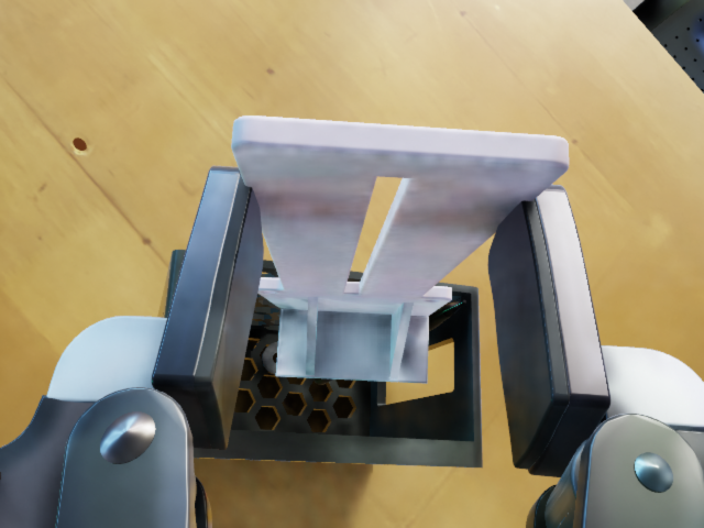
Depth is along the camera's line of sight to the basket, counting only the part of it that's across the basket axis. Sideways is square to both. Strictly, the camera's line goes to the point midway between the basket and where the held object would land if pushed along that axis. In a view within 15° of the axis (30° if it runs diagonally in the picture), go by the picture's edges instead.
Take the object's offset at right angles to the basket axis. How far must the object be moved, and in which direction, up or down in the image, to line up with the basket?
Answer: 1 mm down
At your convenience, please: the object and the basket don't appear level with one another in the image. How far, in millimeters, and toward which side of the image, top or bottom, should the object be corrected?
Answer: Toward the bottom, 1 mm
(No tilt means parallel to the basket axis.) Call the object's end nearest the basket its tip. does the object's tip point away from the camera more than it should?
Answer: yes
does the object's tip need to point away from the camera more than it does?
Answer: no
